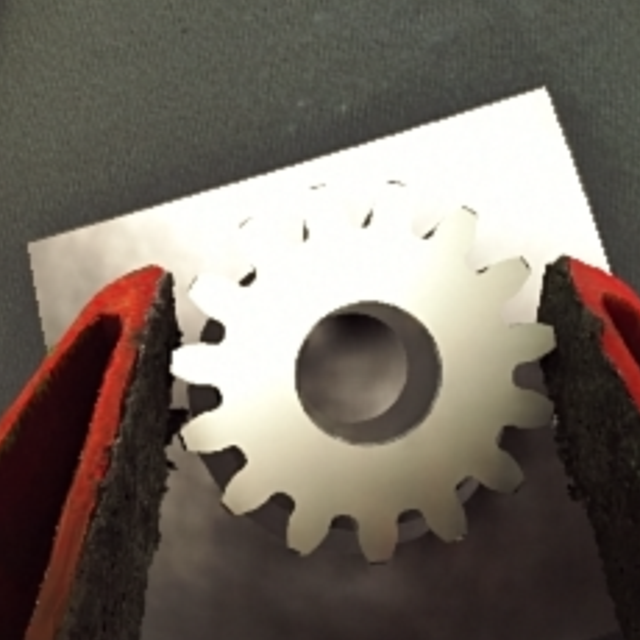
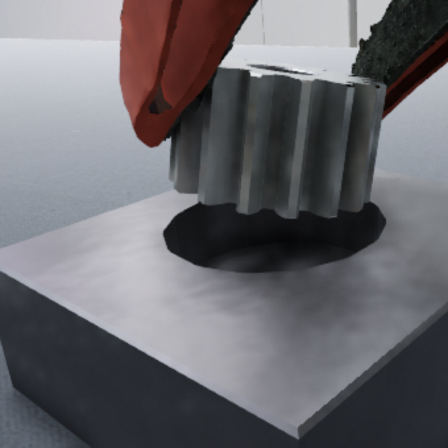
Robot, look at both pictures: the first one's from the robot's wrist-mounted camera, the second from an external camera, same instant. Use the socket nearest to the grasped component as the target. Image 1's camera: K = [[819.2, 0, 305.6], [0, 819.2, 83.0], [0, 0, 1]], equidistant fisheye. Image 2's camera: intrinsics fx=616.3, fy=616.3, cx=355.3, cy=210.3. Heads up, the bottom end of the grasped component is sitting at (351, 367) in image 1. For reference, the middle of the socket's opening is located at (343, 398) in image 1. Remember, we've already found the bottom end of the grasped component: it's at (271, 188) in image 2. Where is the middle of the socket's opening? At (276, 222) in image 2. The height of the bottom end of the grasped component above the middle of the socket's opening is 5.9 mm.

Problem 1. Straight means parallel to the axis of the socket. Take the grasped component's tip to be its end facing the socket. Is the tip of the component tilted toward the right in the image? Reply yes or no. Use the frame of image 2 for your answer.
no
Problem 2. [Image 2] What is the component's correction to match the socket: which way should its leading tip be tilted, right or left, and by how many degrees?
Right, 9.7 degrees
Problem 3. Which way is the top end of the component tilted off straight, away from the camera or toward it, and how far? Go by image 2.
Away from the camera, 4.6 degrees
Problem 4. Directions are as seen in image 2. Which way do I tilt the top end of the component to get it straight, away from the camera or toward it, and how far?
Toward the camera, 4.6 degrees
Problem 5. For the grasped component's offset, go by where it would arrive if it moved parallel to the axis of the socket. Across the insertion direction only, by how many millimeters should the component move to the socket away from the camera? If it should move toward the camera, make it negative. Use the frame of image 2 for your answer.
-5 mm
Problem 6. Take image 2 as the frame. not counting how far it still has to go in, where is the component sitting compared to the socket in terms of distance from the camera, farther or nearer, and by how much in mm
farther, 5 mm
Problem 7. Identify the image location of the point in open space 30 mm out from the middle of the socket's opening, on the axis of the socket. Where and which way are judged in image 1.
(307, 411)
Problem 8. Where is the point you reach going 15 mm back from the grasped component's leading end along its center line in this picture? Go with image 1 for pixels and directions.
(360, 370)
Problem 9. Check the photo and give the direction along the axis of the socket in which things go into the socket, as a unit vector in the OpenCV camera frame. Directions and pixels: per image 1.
[0.17, 0.32, 0.93]
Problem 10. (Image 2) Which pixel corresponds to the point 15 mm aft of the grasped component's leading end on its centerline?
(278, 119)
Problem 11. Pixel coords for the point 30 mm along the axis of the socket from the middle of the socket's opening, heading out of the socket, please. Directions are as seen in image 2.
(266, 79)
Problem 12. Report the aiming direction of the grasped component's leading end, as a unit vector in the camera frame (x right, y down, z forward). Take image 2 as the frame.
[-0.14, 0.95, 0.27]
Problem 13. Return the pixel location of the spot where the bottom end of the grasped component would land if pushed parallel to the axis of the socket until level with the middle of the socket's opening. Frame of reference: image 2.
(273, 213)
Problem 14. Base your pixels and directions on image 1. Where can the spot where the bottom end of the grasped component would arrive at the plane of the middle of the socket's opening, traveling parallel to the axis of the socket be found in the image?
(356, 366)
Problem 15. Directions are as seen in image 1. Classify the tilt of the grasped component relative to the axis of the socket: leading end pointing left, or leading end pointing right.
left
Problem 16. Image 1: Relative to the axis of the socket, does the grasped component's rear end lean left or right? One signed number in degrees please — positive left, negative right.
-10.7
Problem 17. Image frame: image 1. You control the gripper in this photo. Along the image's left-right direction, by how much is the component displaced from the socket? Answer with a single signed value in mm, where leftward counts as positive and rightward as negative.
-2 mm
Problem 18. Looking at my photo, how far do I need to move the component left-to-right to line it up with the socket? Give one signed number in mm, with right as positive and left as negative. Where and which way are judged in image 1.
-2 mm
